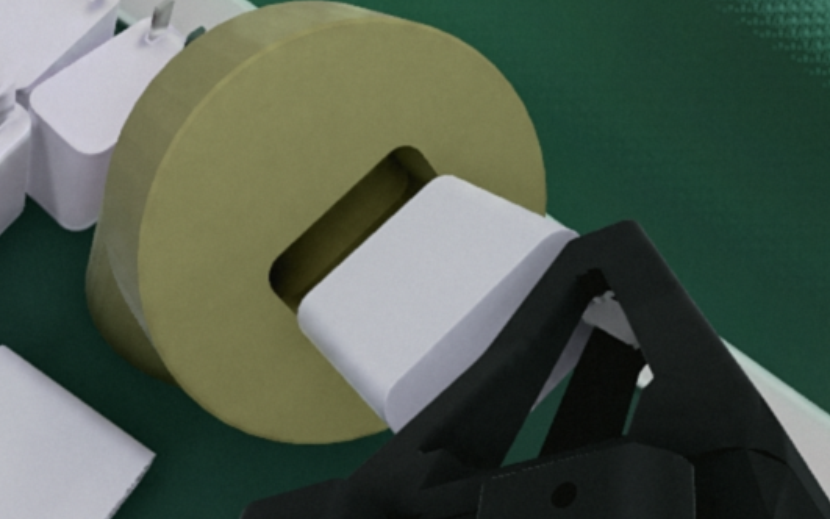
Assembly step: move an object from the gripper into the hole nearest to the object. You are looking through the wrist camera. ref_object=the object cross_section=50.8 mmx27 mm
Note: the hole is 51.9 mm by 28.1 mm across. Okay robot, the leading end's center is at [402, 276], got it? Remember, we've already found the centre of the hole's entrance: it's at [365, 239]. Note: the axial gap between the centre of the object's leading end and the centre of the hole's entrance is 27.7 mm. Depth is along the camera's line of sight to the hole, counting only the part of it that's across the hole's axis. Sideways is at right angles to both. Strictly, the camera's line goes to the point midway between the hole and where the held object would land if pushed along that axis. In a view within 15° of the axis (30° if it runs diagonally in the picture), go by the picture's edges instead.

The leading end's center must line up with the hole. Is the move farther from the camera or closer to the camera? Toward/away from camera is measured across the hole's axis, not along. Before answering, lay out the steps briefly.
Leading end at [402, 276], hole at [365, 239]
Gap along the axis ≈ 27.7 mm
Pushed straight in, it lands at [353, 240]
Its miss has a component of 9.7 px closer to the camera
Scale that way ≈ 3.29 px/mm
Offset = 9.7 / 3.29 = 2.9 mm
Final answer: Farther

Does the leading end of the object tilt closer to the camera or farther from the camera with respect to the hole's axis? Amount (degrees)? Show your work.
Leading end at [402, 276]
50 mm back along its center line: [506, 353]
If it were straight, that would be at [520, 364]
The difference has a component of 17.2 px closer to the camera
At about 3.9 px/mm, that's 17.2 / 3.9 = 4.4 mm
Its back end leans asin(4.4 / 50) = 5° that way, so its leading end points farther from the camera
Final answer: Farther, 5°

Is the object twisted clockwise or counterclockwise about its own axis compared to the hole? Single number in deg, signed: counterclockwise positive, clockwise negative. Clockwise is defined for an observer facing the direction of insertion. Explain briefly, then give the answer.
Across its leading end, its midline runs from [321, 352] to [479, 204]
Matched to the hole, that would run from [322, 353] to [478, 203]
So it's rolled about 1° clockwise
Final answer: -1

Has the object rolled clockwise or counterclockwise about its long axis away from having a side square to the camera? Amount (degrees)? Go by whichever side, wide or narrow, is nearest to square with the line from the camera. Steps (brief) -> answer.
Across its leading end, its midline runs from [321, 352] to [479, 204]
Square to the camera, that would run from [337, 366] to [465, 189]
So it's rolled about 13° clockwise
Final answer: Clockwise, 13°
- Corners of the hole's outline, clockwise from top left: [257, 275], [408, 134], [462, 208], [322, 344]
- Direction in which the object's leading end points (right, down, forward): [-0.45, -0.18, 0.88]
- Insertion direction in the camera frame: [-0.50, -0.23, 0.83]
